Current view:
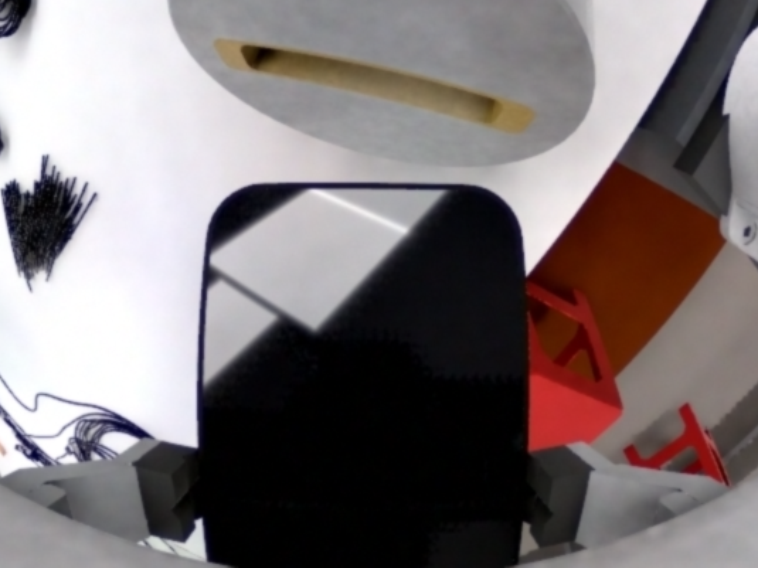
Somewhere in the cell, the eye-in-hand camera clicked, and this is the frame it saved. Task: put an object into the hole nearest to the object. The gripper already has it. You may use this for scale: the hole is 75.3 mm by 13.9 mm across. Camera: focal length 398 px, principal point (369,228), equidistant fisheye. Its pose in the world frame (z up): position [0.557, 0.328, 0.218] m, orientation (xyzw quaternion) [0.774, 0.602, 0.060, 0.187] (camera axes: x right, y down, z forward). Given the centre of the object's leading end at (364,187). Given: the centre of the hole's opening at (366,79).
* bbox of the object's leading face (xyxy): [238, 179, 491, 196]
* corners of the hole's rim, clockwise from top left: (237,43), (507,103), (492,125), (249,69)
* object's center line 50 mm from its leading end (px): (362,410)
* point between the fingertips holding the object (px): (362,485)
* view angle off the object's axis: 68°
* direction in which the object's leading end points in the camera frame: [0.01, -0.96, 0.28]
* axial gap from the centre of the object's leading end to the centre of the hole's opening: 31.8 mm
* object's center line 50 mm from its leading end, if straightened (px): (305,397)
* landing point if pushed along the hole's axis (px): (397,74)
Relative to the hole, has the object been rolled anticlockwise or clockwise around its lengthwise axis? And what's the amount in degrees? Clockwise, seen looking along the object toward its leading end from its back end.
0°
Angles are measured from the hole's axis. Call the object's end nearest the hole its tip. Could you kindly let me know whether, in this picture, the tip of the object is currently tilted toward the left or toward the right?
The tip is tilted toward the left.
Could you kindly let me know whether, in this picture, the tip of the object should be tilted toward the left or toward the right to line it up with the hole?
The tip should be tilted toward the right.
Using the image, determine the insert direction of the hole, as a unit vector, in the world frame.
[-0.74, 0.41, -0.54]
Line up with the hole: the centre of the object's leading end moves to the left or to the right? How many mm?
left, 7.4 mm
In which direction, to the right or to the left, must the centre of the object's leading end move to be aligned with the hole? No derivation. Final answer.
left
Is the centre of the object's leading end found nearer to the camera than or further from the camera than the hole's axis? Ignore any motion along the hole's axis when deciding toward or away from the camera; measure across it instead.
nearer
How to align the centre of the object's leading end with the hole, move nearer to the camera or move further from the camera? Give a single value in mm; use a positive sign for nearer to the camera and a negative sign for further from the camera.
-7.3
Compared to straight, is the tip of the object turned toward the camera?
No
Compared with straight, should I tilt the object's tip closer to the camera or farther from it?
Closer to the camera.
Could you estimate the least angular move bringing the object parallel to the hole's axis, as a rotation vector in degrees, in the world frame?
[10, 1, -12]
